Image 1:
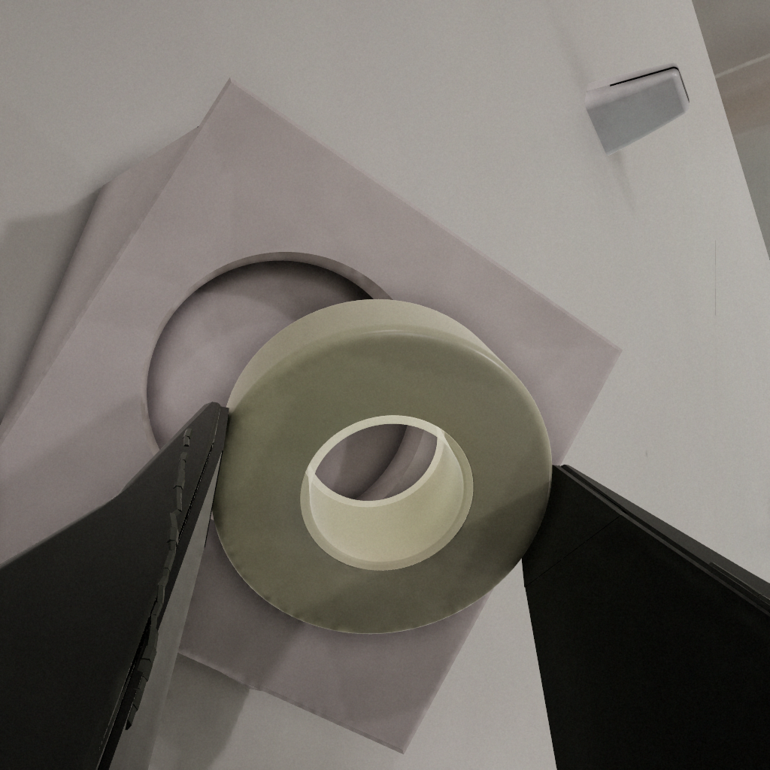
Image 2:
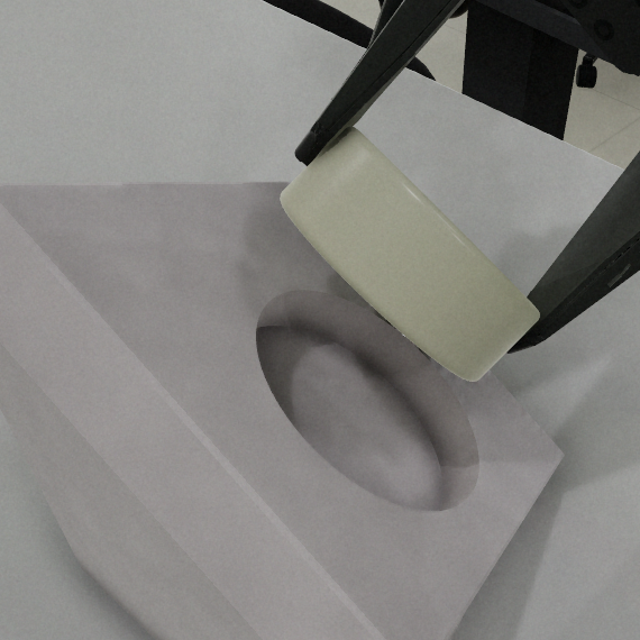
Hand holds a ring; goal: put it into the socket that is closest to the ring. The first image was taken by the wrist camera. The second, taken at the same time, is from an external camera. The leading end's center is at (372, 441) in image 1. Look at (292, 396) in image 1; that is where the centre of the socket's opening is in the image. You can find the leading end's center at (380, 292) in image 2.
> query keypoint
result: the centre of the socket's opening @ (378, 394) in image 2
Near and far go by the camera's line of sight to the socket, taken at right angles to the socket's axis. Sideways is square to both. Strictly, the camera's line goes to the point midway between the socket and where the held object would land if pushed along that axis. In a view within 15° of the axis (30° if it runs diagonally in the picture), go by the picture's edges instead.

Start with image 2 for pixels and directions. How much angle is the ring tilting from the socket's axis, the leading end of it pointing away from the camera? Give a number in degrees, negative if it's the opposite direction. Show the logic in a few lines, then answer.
If it were straight, the ring would be seen about 65° from end-on
It's seen about 84° from end-on
Its rear end leans 84 - 65 = 19° away from the camera, so its leading end points towards the camera
Answer: -19
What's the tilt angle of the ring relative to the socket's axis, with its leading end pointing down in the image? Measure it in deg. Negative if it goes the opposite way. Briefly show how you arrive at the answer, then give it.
Leading end at (380, 292)
10 mm back along its center line: (419, 253)
If it were straight, that would be at (416, 255)
The difference has a component of 0.7 px up in the image
At about 5.71 px/mm, that's 0.7 / 5.71 = 0.1 mm
Its rear end leans asin(0.1 / 10) = 1° that way, so its leading end points down in the image
Answer: +1
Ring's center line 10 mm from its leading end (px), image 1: (380, 469)
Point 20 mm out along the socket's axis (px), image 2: (450, 325)
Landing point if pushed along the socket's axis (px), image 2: (331, 341)
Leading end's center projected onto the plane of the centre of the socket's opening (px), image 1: (354, 432)
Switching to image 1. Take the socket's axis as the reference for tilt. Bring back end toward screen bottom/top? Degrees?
Toward screen top, 17°
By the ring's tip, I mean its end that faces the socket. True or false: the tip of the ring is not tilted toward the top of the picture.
False
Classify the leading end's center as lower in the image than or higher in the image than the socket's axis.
Lower
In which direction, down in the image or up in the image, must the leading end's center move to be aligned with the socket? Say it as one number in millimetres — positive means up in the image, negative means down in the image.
+6.7
